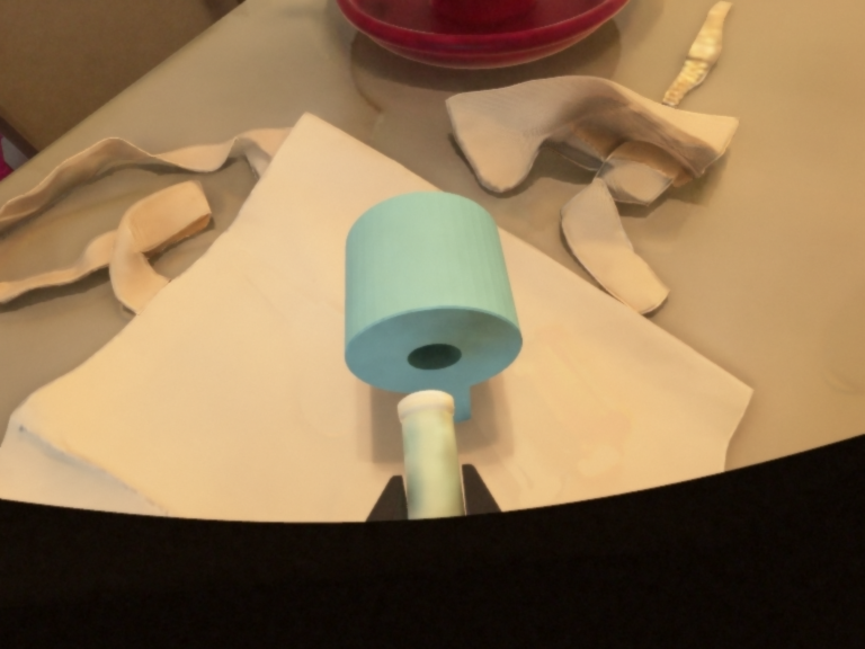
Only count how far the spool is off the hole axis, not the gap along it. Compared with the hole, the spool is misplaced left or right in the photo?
Left

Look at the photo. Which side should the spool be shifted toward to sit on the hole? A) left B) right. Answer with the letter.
B

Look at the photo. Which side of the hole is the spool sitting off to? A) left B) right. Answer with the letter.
A

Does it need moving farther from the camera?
Yes.

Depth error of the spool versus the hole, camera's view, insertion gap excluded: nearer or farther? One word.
nearer

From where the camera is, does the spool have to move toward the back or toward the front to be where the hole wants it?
back
